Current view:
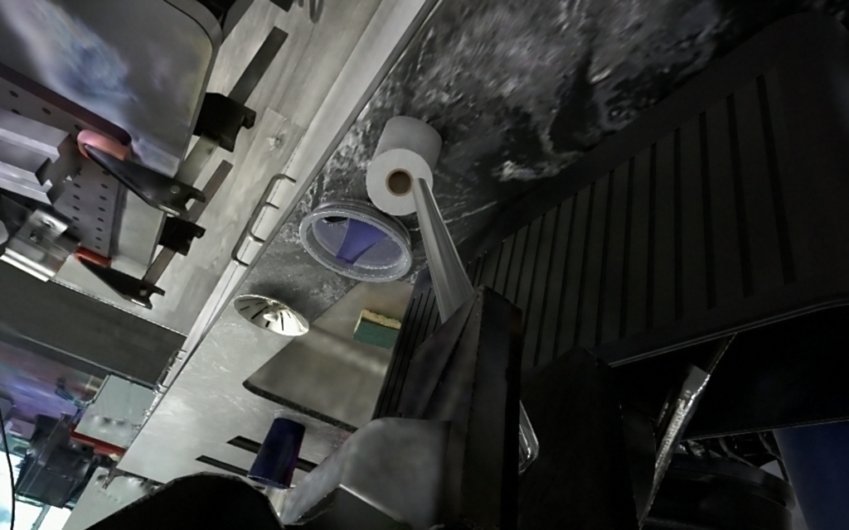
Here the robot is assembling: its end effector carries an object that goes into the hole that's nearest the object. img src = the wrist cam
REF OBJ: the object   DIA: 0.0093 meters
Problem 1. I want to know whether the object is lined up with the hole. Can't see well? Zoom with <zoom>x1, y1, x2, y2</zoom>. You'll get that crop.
<zoom>390, 140, 500, 250</zoom>
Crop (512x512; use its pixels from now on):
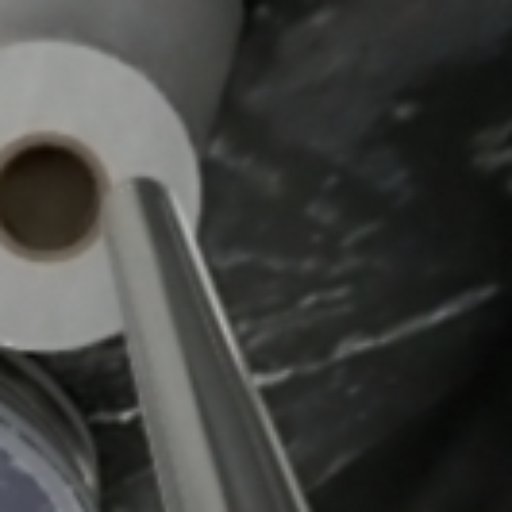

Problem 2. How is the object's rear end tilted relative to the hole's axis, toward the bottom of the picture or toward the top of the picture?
down

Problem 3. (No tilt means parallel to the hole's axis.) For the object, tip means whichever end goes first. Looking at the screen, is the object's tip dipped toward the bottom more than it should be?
No

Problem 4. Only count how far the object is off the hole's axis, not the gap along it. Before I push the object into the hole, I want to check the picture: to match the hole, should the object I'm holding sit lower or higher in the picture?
higher

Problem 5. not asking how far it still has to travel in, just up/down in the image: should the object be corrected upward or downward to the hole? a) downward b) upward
b

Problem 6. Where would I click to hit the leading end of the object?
(140, 217)

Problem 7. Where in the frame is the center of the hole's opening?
(46, 198)

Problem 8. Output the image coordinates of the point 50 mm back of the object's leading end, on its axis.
(169, 308)

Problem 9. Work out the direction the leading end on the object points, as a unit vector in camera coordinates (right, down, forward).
[-0.06, -0.31, 0.95]

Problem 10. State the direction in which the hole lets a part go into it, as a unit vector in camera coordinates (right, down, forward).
[-0.07, -0.28, 0.96]

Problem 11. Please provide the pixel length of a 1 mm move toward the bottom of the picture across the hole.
8.7

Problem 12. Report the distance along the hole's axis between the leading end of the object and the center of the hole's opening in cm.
Hard to tell from nearly end-on: roughly 0 to 2.6 cm. A look from the side would help.

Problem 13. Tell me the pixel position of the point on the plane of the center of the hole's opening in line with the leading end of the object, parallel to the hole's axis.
(135, 206)
